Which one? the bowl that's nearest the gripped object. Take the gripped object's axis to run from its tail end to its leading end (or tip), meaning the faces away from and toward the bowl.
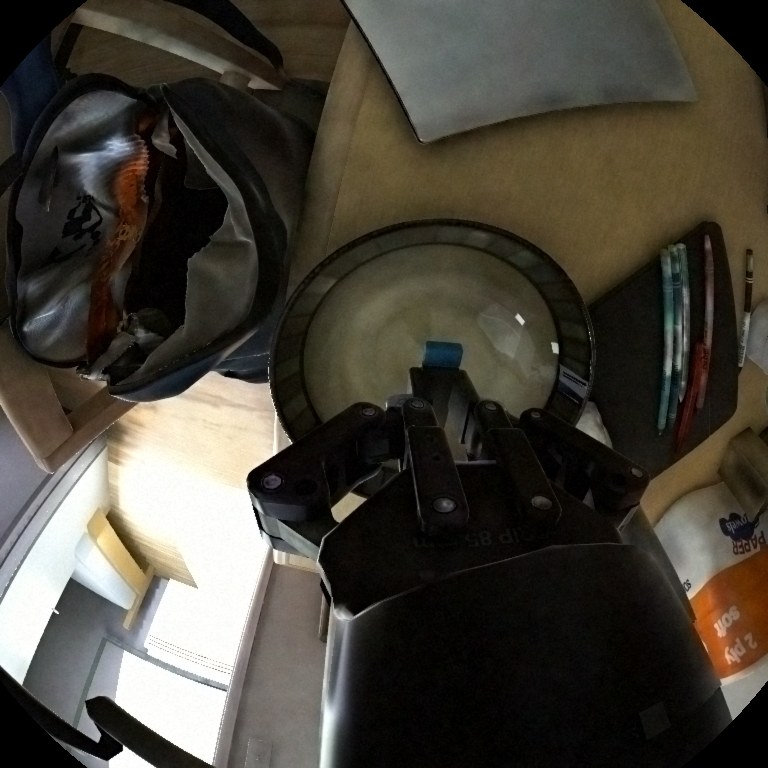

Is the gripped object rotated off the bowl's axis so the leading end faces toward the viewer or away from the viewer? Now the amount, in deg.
9° toward

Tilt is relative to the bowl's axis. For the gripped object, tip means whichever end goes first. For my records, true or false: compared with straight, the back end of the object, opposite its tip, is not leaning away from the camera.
False

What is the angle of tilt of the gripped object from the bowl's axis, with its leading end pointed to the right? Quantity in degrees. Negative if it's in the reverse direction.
2

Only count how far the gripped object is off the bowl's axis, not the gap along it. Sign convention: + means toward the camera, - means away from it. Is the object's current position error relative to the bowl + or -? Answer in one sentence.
The error is +.

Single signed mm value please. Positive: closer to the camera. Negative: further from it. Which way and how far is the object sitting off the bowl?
9

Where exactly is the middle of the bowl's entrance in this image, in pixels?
(438, 400)

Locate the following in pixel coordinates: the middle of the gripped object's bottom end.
(433, 396)

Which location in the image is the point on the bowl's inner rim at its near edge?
(405, 228)

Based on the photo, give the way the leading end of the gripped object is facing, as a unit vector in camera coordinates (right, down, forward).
[0.03, -0.64, 0.76]

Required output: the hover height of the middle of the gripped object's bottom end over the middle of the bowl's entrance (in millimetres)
7

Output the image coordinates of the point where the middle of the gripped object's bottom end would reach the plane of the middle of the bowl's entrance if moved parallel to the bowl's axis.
(432, 389)

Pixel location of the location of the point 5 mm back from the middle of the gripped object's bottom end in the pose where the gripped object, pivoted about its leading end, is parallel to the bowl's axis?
(433, 401)
